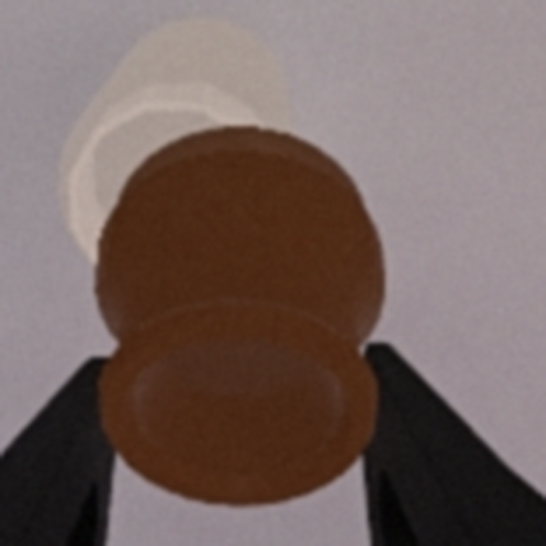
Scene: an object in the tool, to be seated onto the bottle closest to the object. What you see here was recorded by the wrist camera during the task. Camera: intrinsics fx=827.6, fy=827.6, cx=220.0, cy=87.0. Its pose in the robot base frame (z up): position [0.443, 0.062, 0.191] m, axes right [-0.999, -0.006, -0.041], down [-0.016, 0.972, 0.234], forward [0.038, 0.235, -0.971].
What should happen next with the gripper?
Tilt the object's tail end 3° left and 15° closer to the camera, pivoting on its leading end. Move the object 10.7 mm left. Then guide it straight on.

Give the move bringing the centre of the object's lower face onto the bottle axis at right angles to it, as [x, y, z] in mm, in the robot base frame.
[10.5, -1.7, 0.0]

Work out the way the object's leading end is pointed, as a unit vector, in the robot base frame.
[0.01, -0.27, -0.96]

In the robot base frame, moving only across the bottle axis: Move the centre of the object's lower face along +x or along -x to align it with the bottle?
+x

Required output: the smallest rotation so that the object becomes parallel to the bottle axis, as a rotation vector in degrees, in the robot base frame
[16, 1, 0]

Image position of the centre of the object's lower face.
(240, 234)

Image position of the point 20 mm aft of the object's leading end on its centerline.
(238, 332)

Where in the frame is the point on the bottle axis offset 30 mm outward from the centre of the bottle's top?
(152, 292)

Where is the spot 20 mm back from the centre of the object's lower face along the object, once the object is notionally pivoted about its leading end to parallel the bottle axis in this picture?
(237, 297)

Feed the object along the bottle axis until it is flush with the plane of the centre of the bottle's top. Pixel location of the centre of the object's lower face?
(240, 215)

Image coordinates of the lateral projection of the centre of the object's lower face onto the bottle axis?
(170, 222)
